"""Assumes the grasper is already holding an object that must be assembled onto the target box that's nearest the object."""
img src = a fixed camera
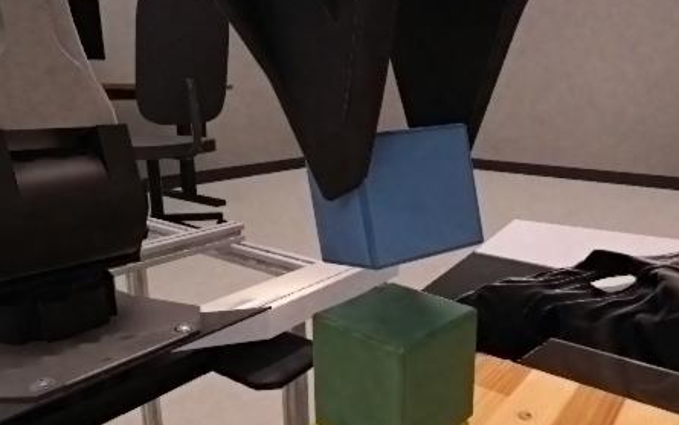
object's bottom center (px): (400, 254)
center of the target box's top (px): (396, 310)
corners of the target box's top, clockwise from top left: (311, 312), (393, 280), (479, 307), (401, 351)
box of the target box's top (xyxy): [311, 280, 479, 351]
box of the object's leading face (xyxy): [321, 241, 486, 272]
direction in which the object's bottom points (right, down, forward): [0.16, 0.99, 0.05]
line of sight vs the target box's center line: 66°
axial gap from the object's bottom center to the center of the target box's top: 13.7 mm
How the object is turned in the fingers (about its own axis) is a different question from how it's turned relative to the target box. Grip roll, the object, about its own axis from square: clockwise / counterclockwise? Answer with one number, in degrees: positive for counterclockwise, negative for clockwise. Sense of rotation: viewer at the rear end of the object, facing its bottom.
-15
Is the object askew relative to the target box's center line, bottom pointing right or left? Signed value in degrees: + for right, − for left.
10
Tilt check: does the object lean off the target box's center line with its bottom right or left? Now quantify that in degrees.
right, 10°
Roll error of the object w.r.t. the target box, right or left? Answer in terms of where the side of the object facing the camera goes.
left
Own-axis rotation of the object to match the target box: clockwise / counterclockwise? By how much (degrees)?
counterclockwise, 19°
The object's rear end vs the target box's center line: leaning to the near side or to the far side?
far side
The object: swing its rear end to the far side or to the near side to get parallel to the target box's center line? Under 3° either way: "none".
near side
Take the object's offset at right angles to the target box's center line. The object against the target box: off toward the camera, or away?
away
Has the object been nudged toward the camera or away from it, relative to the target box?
Away from it
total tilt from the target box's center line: 14°
